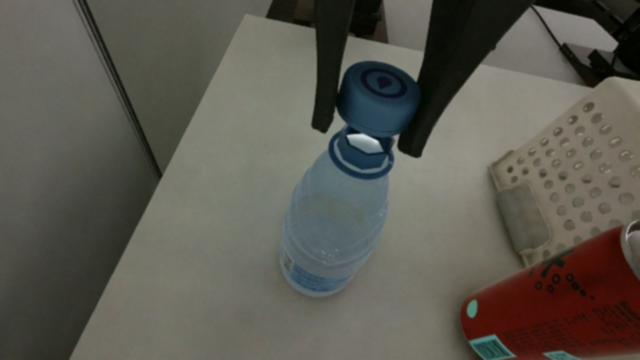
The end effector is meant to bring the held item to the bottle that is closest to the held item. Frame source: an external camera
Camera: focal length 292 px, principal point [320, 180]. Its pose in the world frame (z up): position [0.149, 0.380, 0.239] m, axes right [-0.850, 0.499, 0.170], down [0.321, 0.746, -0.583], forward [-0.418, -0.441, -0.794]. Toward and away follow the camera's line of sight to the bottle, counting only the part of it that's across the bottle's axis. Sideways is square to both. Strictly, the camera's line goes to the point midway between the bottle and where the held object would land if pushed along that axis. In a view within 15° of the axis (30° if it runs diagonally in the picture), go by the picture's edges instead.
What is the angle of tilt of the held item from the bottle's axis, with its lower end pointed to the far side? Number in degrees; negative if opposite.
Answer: 0
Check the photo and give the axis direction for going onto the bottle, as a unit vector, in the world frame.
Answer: [0.00, 0.00, -1.00]
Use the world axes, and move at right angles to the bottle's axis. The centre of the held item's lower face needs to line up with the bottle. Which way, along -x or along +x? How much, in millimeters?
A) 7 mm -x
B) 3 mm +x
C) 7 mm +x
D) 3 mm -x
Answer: D
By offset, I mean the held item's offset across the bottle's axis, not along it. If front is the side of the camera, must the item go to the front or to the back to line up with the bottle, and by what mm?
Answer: To the back, 2 mm.
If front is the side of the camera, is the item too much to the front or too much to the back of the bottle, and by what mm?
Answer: Too much to the front, 2 mm.
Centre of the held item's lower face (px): [372, 110]
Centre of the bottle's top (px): [368, 135]
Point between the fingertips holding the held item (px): [365, 137]
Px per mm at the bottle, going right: 2.2
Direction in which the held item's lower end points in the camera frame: [-0.17, 0.58, 0.79]
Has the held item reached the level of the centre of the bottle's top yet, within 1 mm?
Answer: No
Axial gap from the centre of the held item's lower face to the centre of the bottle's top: 15 mm
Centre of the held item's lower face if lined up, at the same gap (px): [379, 109]
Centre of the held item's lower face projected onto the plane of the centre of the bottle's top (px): [362, 135]
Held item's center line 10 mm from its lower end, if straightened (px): [380, 89]
